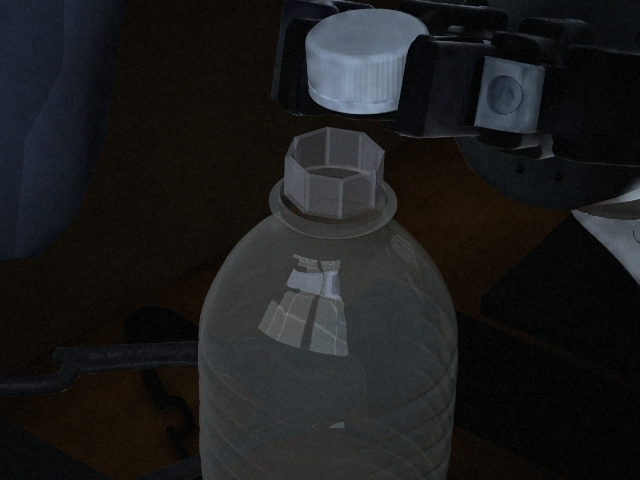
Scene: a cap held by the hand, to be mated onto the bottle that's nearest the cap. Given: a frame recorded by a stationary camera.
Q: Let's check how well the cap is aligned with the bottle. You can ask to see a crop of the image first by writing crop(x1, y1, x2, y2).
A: crop(230, 0, 510, 280)
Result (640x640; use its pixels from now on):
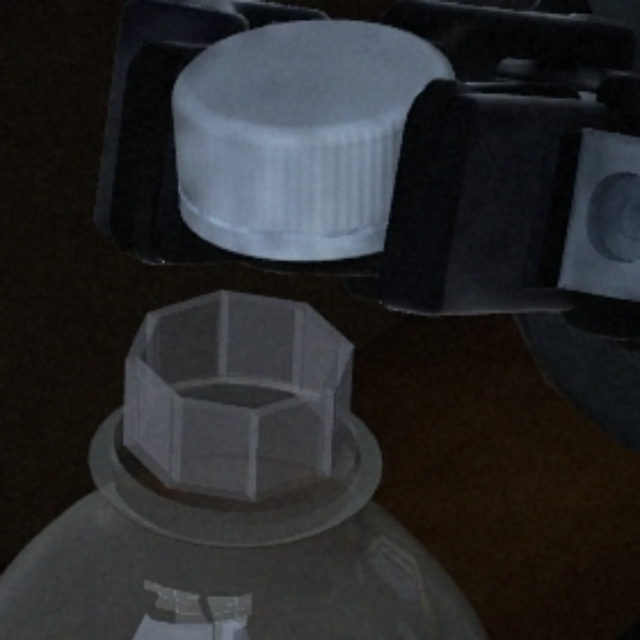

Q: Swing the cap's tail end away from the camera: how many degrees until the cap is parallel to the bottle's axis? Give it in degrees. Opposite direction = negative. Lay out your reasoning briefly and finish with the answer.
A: If it were straight, the cap would be seen about 58° from end-on
It's seen about 64° from end-on
Its tail end leans 64 - 58 = 6° away from the camera, so its lower end points towards the camera
So: -6

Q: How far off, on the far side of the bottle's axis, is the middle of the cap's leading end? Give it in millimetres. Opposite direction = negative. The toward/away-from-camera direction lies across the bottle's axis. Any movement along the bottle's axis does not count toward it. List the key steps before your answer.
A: Lower end at [320, 198], bottle at [239, 351]
Gap along the axis ≈ 12.3 mm
Pushed straight on, it lands at [315, 300]
Its miss has a component of 54.3 px away from the camera
Scale that way ≈ 5.34 px/mm
Offset = 54.3 / 5.34 = 10.2 mm
So: 10.2

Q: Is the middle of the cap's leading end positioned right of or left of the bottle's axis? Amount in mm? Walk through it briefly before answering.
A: Lower end at [320, 198], bottle at [239, 351]
Gap along the axis ≈ 12.3 mm
Pushed straight on, it lands at [315, 300]
Its miss has a component of 73.2 px right
Scale that way ≈ 9.77 px/mm
Offset = 73.2 / 9.77 = 7.5 mm
So: 7.5 mm right
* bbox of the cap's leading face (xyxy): [179, 138, 460, 262]
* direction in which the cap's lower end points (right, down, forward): [0.07, 0.86, 0.50]
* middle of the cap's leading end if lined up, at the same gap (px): [243, 248]
